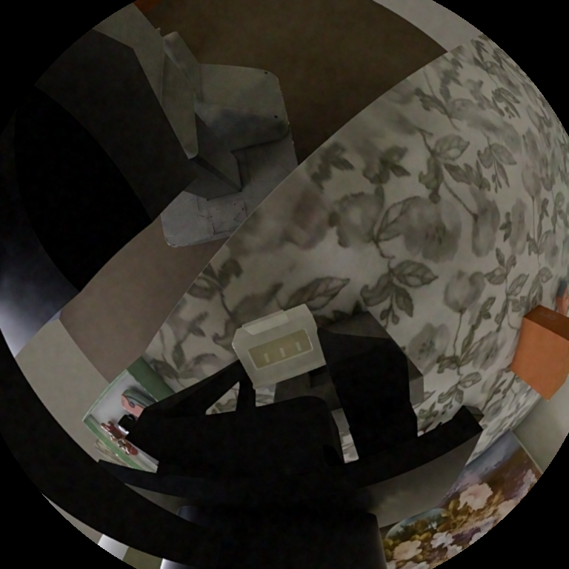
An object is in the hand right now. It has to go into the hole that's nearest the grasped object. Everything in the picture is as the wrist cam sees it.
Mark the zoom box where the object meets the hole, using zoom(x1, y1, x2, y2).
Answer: zoom(170, 200, 480, 510)
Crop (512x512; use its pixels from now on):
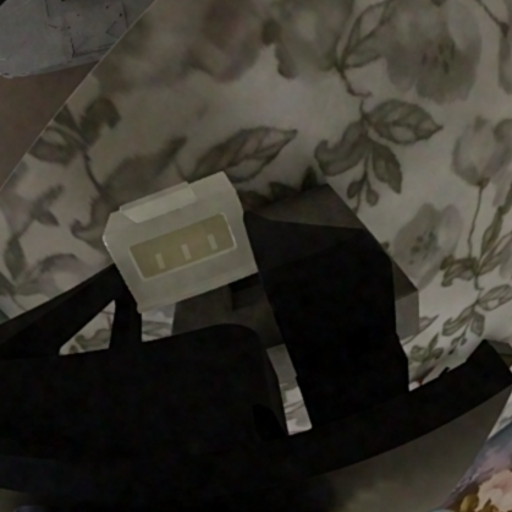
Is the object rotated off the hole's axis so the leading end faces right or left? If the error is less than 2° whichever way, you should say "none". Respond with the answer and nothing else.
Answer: none
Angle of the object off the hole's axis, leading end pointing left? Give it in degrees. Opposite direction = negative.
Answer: 1
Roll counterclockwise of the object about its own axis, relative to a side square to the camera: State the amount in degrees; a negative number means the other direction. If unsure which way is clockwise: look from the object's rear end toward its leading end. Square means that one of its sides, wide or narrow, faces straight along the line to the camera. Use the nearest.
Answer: -7
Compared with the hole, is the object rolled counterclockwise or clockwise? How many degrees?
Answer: counterclockwise, 8°
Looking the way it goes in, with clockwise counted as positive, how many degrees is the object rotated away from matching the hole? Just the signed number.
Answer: -8
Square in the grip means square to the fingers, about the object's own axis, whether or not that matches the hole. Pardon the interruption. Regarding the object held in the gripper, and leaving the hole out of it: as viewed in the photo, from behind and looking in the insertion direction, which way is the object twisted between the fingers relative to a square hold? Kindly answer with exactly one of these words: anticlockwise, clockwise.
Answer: anticlockwise
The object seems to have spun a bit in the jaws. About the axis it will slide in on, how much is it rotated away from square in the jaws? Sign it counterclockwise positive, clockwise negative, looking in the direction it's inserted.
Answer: 8°
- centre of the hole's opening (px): (284, 271)
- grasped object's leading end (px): (197, 277)
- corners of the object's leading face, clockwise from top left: (141, 281), (249, 241), (264, 270), (139, 314)
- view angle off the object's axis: 59°
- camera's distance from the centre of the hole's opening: 15.1 cm
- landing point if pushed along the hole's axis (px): (208, 300)
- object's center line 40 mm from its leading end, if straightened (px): (157, 187)
